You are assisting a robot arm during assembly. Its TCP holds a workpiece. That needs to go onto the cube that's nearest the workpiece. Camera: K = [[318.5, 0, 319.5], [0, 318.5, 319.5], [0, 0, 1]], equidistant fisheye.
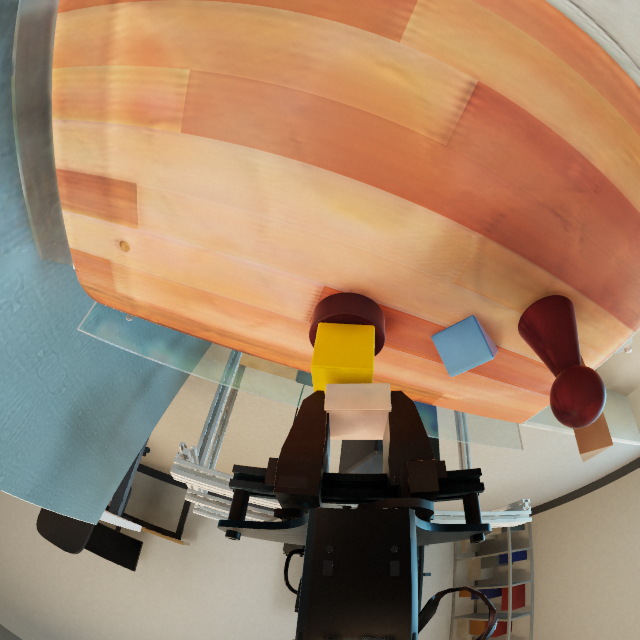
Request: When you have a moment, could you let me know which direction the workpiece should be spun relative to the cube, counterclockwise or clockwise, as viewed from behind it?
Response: Clockwise
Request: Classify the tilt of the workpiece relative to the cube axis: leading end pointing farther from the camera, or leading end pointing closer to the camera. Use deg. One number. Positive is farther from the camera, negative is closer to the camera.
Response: 3.2
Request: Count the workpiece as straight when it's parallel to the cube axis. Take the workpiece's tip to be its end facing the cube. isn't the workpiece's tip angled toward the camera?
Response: no
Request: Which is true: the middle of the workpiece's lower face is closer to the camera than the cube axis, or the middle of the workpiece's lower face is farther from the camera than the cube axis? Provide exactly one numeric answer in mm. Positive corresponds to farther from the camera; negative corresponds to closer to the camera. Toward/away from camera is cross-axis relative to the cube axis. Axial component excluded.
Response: 4
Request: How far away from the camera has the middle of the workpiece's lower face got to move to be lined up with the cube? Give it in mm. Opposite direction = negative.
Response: -4
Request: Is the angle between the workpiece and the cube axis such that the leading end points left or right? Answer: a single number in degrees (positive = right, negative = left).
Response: -3.2
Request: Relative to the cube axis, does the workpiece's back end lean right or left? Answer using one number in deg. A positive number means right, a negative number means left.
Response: 3.2
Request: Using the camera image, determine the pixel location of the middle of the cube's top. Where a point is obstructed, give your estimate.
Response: [341, 386]
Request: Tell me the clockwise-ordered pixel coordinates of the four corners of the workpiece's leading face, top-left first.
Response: [325, 383], [389, 382], [385, 415], [330, 415]
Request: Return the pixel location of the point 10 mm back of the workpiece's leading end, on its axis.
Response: [357, 418]
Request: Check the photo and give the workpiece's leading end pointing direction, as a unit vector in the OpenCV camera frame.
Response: [0.07, -0.67, 0.74]
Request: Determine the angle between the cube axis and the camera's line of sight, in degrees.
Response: 57.1°
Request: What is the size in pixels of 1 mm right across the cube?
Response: 2.1
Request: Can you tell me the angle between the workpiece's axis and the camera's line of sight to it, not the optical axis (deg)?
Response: 56.4°
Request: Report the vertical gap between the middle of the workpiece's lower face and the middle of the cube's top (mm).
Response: 5 mm
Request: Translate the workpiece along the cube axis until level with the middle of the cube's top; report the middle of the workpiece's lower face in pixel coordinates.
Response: [358, 392]
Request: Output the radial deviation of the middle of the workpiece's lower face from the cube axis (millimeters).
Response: 9 mm
